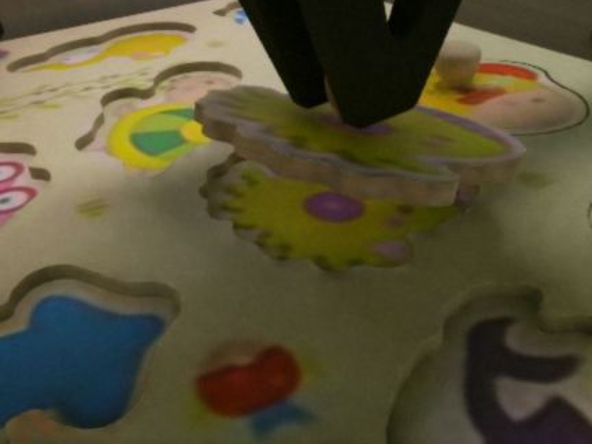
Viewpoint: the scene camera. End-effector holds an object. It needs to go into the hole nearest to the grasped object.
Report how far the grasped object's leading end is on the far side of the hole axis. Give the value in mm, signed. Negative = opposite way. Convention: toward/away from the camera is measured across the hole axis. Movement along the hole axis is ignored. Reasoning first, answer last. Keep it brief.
Lower end at [352, 142], hole at [333, 190]
Gap along the axis ≈ 19.2 mm
Pushed straight in, it lands at [353, 231]
Its miss has a component of 41.9 px toward the camera
Scale that way ≈ 2.51 px/mm
Offset = 41.9 / 2.51 = 16.7 mm
So: -16.7

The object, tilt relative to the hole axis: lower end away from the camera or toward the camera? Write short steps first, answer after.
If it were straight, the object would be seen about 65° from end-on
It's seen about 75° from end-on
Its rear end leans 75 - 65 = 10° away from the camera, so its lower end points toward the camera
So: Toward

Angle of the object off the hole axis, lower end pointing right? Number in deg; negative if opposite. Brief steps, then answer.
Lower end at [352, 142]
10 mm back along its center line: [362, 87]
If it were straight, that would be at [351, 89]
The difference has a component of 10.6 px right
At about 5.8 px/mm, that's 10.6 / 5.8 = 1.8 mm
Its rear end leans asin(1.8 / 10) = 10° that way, so its lower end points left
So: -10
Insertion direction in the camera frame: [0.09, 0.88, 0.47]
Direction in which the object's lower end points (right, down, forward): [-0.12, 0.94, 0.33]
